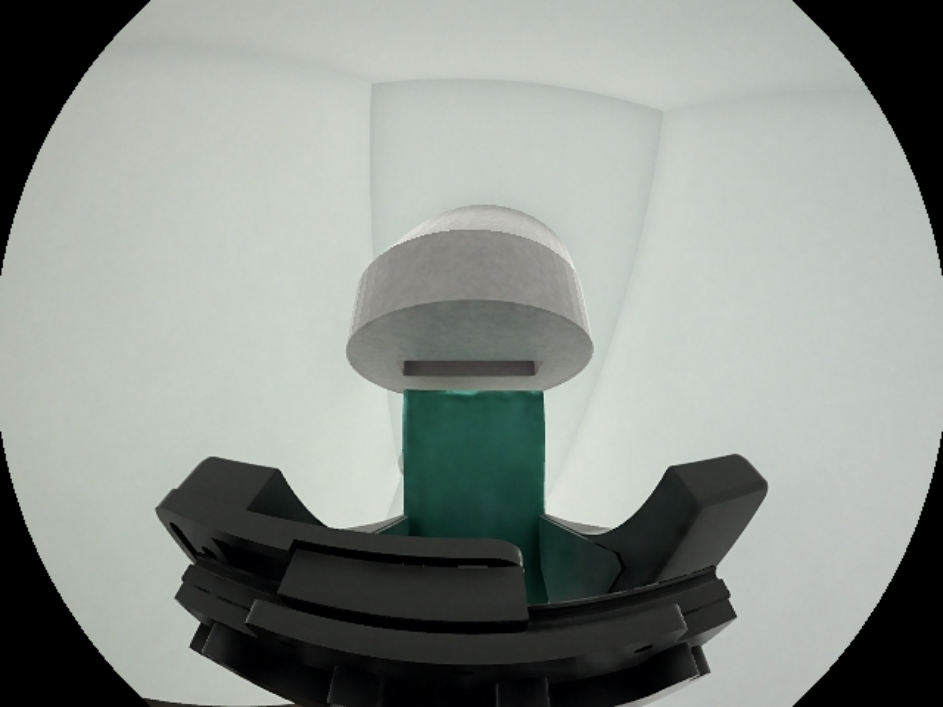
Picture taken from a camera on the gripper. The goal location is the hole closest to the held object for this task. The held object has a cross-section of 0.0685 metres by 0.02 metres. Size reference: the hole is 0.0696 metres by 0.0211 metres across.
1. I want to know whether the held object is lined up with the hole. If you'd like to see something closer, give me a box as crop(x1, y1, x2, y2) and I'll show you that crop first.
crop(310, 310, 570, 570)
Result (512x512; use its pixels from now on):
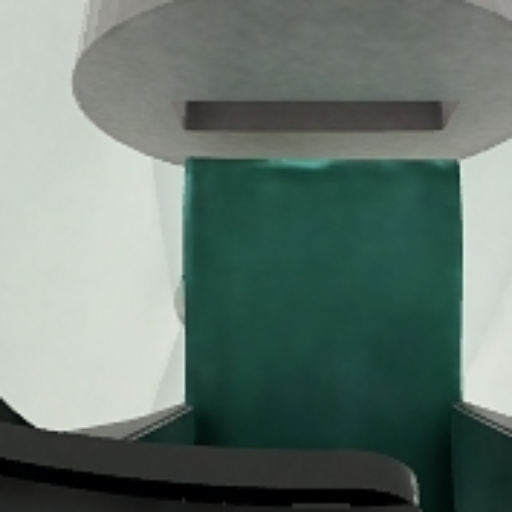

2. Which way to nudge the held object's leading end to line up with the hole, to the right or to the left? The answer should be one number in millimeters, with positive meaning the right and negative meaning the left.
-1.6

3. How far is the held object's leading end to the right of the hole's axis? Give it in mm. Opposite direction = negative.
1.6

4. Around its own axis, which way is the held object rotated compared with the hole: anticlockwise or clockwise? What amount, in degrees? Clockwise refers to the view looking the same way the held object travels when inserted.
0°

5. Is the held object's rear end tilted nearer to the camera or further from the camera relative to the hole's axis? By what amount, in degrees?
1° further

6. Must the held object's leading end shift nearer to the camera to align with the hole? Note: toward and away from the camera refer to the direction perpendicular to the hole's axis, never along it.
Yes

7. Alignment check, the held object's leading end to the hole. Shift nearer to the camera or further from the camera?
Nearer

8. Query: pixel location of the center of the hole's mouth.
[315, 117]

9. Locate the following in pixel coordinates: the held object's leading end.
[322, 169]

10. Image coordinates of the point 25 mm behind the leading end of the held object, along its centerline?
[322, 264]

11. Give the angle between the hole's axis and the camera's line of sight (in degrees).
68

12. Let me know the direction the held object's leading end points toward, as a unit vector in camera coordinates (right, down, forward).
[0.00, -0.92, 0.40]

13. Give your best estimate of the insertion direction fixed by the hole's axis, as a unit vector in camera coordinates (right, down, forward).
[-0.01, -0.91, 0.41]

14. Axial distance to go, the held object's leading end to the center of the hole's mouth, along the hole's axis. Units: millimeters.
10.5 mm

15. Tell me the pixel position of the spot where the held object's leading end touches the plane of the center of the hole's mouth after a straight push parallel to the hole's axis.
[321, 131]

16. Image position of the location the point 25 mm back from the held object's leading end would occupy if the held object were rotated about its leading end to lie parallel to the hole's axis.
[323, 264]
